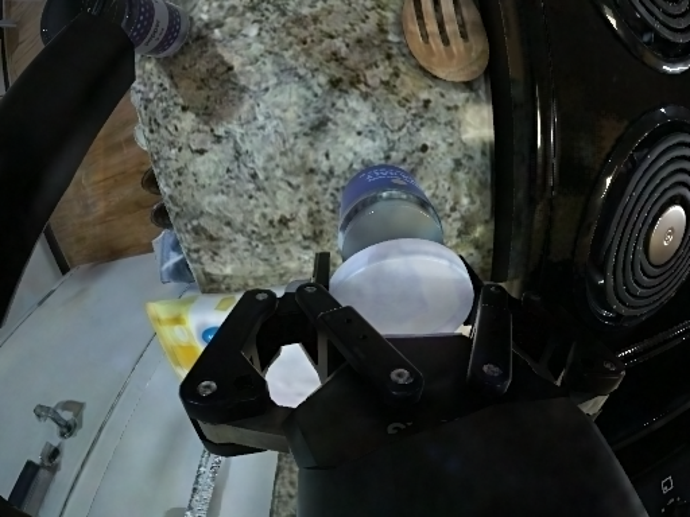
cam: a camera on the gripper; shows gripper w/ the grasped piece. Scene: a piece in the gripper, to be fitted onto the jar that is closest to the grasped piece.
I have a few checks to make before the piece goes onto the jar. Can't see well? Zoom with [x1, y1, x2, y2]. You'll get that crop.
[270, 150, 520, 400]
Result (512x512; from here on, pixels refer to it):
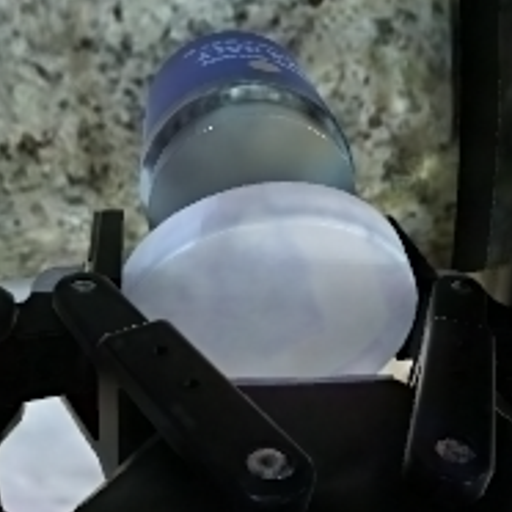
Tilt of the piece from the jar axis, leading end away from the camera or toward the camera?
Toward
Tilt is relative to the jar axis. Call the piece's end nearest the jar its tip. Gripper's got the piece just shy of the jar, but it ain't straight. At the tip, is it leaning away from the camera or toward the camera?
Toward
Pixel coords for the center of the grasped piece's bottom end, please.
(263, 301)
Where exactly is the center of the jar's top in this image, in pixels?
(254, 214)
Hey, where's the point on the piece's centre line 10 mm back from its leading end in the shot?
(269, 334)
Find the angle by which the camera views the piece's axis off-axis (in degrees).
47 degrees
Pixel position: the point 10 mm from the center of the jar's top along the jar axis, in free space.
(258, 232)
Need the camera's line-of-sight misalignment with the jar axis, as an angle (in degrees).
29 degrees
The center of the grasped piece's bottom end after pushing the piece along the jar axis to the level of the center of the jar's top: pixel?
(244, 216)
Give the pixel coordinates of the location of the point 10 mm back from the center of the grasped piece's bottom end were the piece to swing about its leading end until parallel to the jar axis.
(269, 328)
